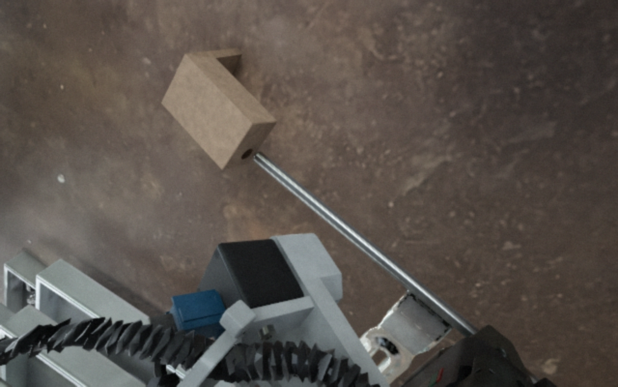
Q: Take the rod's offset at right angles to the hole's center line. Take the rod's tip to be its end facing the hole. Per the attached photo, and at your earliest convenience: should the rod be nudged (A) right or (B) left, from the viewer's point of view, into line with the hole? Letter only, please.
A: B
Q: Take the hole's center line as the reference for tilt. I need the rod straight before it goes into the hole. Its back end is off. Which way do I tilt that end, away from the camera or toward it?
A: Away from the camera.
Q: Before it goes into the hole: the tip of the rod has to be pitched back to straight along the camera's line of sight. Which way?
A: Toward the lens
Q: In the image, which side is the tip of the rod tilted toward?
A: Left
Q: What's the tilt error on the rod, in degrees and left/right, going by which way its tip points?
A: 7° left
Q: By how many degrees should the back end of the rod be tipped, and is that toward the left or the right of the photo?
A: 7°, toward the left.
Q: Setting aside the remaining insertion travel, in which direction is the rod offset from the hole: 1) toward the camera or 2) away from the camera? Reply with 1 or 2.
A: 2
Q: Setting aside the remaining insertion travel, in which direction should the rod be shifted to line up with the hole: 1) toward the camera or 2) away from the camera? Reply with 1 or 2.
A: 1
